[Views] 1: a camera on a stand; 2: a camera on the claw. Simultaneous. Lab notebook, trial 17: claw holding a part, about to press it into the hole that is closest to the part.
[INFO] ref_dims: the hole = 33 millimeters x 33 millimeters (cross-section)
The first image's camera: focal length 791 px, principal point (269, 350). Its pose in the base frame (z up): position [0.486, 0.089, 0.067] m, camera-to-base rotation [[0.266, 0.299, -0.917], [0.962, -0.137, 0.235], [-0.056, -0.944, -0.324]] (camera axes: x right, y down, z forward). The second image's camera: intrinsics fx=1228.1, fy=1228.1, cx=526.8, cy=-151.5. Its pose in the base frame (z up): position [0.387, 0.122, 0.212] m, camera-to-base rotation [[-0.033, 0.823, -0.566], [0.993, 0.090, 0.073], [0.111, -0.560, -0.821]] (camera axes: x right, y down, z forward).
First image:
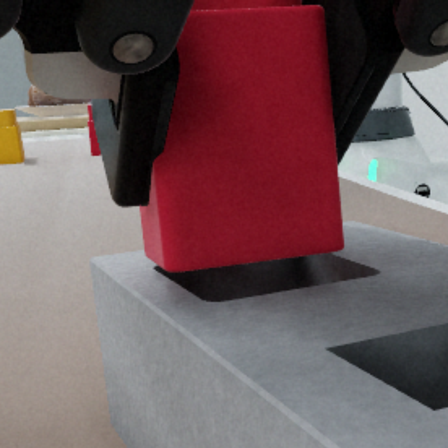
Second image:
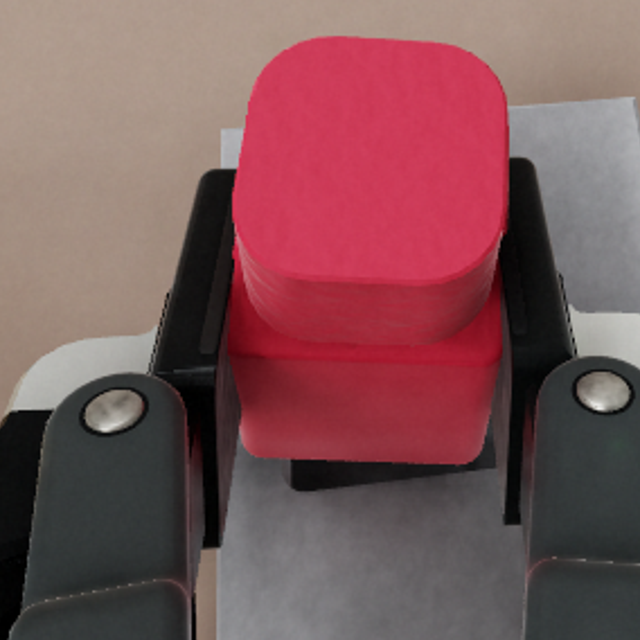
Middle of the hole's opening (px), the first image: (261, 269)
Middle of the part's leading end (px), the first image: (239, 253)
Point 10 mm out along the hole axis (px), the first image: (258, 214)
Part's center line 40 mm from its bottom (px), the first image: (214, 16)
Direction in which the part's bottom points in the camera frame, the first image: [0.09, 0.97, 0.23]
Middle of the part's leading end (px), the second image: (372, 338)
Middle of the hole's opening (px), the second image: (401, 345)
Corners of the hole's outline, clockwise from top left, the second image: (277, 236), (506, 214), (536, 462), (281, 495)
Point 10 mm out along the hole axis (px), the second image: (403, 327)
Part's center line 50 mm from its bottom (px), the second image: (375, 174)
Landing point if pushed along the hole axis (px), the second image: (372, 344)
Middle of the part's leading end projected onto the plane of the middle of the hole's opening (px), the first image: (240, 272)
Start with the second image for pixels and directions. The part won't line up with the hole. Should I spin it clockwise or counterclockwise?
Spin it 8° counterclockwise.
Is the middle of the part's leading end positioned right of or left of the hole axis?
Left
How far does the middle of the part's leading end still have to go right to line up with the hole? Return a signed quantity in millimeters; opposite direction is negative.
4.1
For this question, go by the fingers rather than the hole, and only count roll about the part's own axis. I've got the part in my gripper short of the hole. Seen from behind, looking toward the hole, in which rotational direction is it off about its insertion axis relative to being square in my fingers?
Clockwise
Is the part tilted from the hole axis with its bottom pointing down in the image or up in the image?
Down
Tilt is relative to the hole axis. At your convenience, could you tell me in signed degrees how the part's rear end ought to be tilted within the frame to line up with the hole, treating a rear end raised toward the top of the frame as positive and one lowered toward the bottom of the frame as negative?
-6°
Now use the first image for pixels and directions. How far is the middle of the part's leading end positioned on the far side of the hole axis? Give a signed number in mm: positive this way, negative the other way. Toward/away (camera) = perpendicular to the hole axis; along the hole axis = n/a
-1.0
